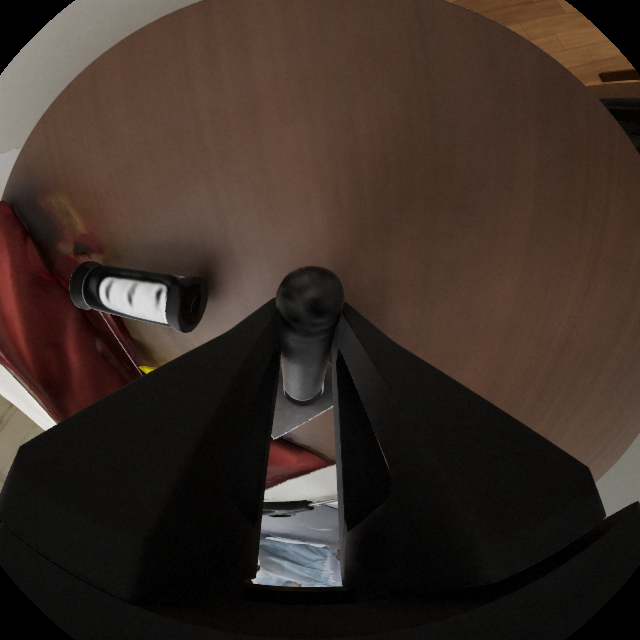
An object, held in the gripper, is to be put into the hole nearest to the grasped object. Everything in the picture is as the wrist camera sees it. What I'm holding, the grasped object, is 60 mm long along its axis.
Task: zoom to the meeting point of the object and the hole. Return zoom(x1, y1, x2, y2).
zoom(190, 310, 360, 480)
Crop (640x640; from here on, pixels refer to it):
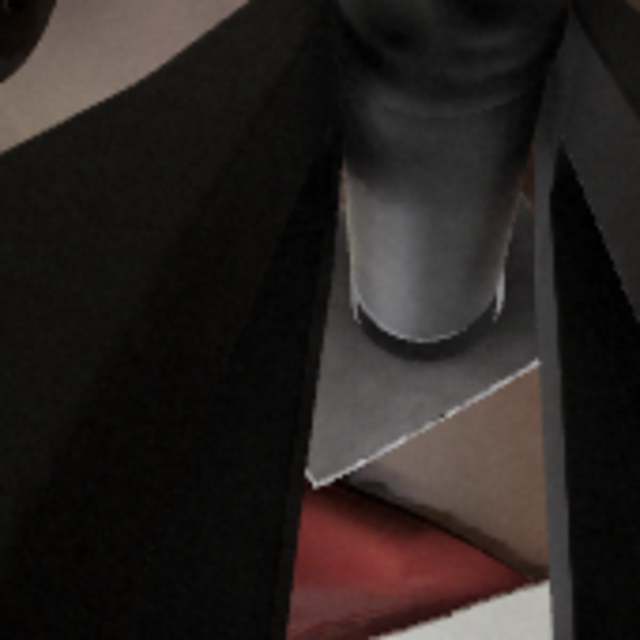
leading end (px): (422, 286)
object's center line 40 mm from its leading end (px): (436, 80)
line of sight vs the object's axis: 24°
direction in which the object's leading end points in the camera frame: [-0.08, 0.61, 0.79]
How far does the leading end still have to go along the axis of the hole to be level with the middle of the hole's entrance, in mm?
Can't tell exactly when looking along the axis: roughly 0 to 7 mm. A side view would settle it.
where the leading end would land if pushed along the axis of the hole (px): (422, 288)
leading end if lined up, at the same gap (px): (427, 286)
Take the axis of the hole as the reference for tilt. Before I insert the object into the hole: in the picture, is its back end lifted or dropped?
Lifted
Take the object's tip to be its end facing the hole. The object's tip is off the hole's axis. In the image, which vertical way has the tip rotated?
Down
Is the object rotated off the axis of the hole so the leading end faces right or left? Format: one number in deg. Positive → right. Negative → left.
-1
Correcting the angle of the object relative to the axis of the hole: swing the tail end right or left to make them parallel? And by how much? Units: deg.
left, 1°
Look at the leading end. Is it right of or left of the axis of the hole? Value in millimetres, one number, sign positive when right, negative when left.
-1
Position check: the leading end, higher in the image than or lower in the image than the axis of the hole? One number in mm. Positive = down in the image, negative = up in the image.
0
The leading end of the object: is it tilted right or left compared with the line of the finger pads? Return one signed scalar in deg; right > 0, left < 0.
0
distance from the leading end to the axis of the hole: 1 mm
